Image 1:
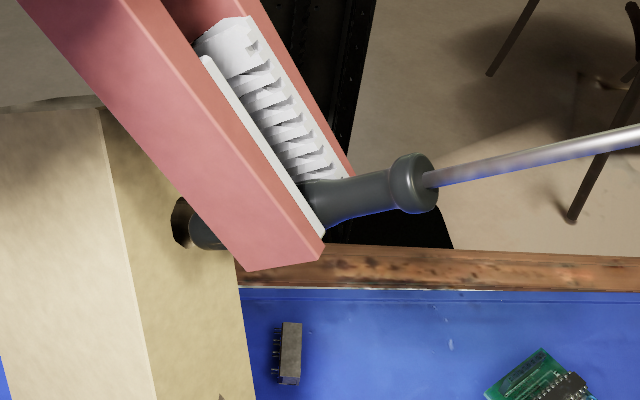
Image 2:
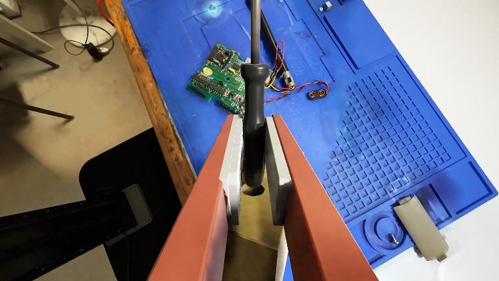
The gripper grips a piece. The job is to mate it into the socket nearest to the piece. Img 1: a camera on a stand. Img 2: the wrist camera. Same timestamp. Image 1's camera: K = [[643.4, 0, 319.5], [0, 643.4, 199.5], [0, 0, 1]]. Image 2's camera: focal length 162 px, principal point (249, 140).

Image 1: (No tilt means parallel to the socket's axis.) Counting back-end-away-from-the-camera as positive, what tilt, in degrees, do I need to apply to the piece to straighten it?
8 degrees
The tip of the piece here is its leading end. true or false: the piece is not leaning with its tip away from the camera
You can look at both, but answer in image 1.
false
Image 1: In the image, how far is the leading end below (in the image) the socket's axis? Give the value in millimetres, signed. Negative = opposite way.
2.1
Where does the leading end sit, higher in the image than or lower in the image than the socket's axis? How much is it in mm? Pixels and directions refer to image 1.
lower, 2.1 mm
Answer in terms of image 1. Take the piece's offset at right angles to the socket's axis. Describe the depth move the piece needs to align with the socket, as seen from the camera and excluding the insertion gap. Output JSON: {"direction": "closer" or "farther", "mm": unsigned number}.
{"direction": "closer", "mm": 1.5}
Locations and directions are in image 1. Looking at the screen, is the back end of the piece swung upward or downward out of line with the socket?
upward
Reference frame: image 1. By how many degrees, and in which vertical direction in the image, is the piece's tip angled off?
11° down
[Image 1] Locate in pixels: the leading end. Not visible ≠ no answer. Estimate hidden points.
(200, 230)
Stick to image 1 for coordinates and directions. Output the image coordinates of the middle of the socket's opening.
(189, 220)
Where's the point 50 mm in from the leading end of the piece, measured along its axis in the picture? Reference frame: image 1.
(383, 190)
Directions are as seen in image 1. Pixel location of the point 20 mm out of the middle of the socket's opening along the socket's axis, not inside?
(261, 224)
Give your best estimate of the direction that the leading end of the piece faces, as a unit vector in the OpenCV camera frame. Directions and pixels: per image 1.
[-0.79, 0.18, 0.59]
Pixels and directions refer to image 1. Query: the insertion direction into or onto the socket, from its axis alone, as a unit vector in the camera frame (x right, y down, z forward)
[-0.87, -0.02, 0.49]
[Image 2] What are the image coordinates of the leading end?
(253, 182)
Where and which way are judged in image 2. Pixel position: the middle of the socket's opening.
(252, 188)
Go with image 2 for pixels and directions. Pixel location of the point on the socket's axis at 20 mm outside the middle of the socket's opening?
(253, 153)
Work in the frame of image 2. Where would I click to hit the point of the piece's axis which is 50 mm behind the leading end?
(254, 88)
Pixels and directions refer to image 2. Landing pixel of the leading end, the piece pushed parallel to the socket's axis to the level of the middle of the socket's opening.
(253, 186)
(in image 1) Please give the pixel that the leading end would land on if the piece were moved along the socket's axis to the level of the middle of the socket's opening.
(193, 230)
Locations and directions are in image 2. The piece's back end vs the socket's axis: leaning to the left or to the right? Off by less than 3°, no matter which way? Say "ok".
ok
